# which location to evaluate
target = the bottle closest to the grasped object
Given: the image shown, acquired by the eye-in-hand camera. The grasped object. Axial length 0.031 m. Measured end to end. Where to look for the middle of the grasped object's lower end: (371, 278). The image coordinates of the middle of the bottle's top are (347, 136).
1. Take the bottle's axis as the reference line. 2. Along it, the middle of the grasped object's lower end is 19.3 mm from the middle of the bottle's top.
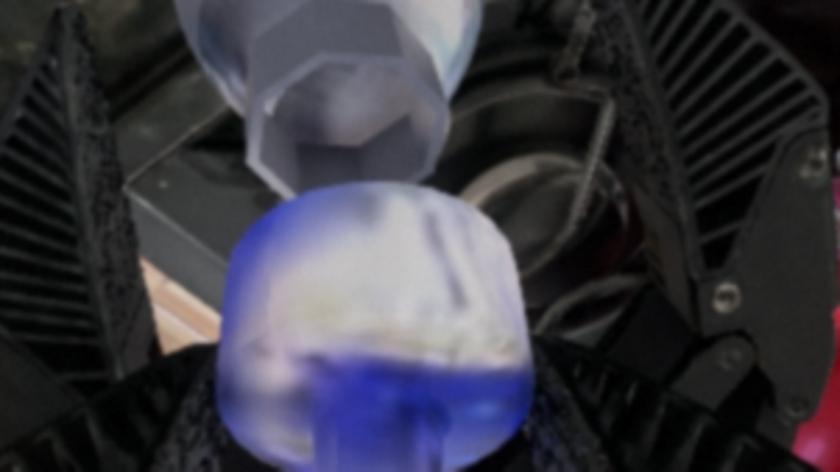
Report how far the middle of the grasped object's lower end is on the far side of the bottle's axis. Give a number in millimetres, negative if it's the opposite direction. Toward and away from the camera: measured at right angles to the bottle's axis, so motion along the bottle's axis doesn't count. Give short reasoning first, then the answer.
Leading end at (371, 278), bottle at (347, 136)
Gap along the axis ≈ 19.3 mm
Pushed straight on, it lands at (350, 162)
Its miss has a component of 26.0 px farther from the camera
Scale that way ≈ 6.61 px/mm
Offset = 26.0 / 6.61 = 3.9 mm
So: 3.9
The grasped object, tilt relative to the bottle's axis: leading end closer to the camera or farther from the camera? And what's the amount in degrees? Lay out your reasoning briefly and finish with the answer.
Leading end at (371, 278)
20 mm back along its center line: (377, 459)
If it were straight, that would be at (400, 444)
The difference has a component of 12.7 px farther from the camera
At about 7.0 px/mm, that's 12.7 / 7.0 = 1.8 mm
Its rear end leans asin(1.8 / 20) = 5° that way, so its leading end points closer to the camera
So: closer, 5°
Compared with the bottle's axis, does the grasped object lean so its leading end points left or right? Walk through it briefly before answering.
Leading end at (371, 278)
20 mm back along its center line: (377, 459)
If it were straight, that would be at (400, 444)
The difference has a component of 25.1 px left
At about 11.4 px/mm, that's 25.1 / 11.4 = 2.2 mm
Its rear end leans asin(2.2 / 20) = 6° that way, so its leading end points right
So: right
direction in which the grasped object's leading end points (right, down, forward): [-0.02, -0.63, 0.77]
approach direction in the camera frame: [-0.12, -0.55, 0.83]
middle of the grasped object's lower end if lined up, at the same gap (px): (368, 251)
